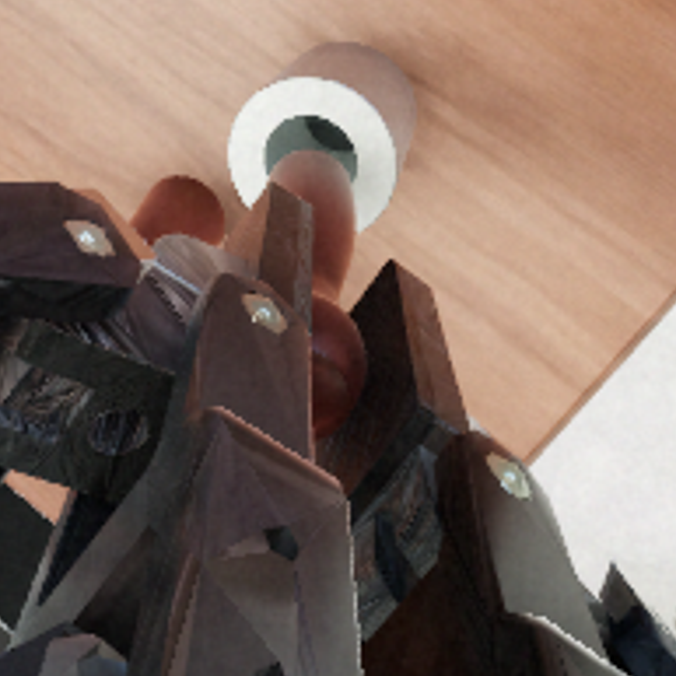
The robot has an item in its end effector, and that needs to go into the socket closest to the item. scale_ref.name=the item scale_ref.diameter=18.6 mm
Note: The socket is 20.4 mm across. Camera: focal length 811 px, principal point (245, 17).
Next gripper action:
Tilt the item's tail end 11 deg left, pivoting on its leading end. Move the item 5.1 mm toward the top of the picture. Then guide it straight in.
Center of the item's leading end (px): (309, 189)
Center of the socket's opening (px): (309, 161)
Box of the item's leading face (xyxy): [266, 148, 351, 229]
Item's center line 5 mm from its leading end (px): (308, 197)
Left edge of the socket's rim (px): (263, 156)
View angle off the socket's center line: 23 deg
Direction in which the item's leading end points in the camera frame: [0.10, -0.15, 0.98]
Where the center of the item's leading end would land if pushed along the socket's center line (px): (311, 184)
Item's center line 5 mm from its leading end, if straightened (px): (303, 197)
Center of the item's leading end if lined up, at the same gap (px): (306, 165)
